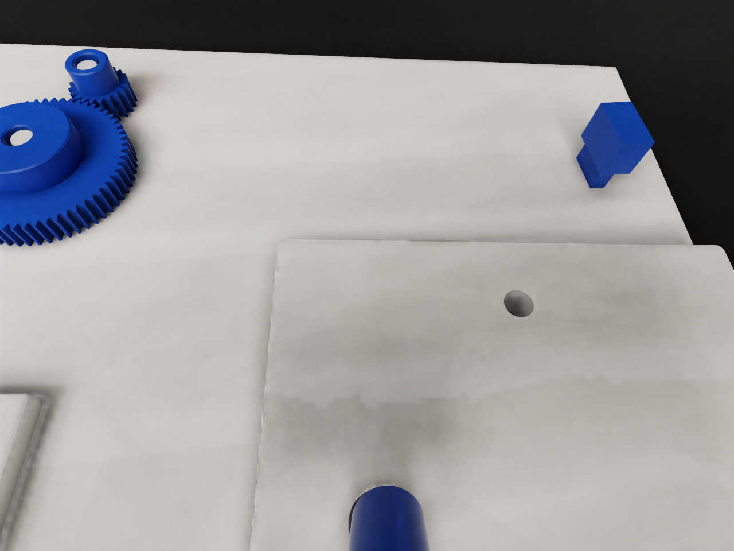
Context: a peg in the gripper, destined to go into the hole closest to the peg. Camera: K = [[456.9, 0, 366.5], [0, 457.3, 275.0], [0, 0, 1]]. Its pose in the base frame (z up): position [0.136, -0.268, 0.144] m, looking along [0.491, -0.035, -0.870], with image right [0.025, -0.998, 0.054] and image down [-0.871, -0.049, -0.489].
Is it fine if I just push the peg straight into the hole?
Not yet. Swing the peg's tail end 4 deg right and 31 deg up in the image, pivoting on its leading end. Then push it straight in.
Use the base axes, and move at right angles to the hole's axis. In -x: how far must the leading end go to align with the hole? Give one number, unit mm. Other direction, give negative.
0.4
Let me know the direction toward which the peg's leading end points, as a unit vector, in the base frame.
[0.52, -0.06, -0.85]
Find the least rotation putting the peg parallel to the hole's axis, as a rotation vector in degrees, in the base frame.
[4, 31, 0]
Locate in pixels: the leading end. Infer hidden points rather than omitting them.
[387, 520]
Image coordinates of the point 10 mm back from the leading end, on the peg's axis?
[388, 548]
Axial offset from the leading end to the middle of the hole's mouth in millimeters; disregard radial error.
Hard to tell when looking along the axis: probably 3 to 16 mm. A side view would help.
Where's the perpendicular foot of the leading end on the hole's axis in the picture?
[387, 522]
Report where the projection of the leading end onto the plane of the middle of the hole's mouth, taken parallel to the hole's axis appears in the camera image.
[384, 520]
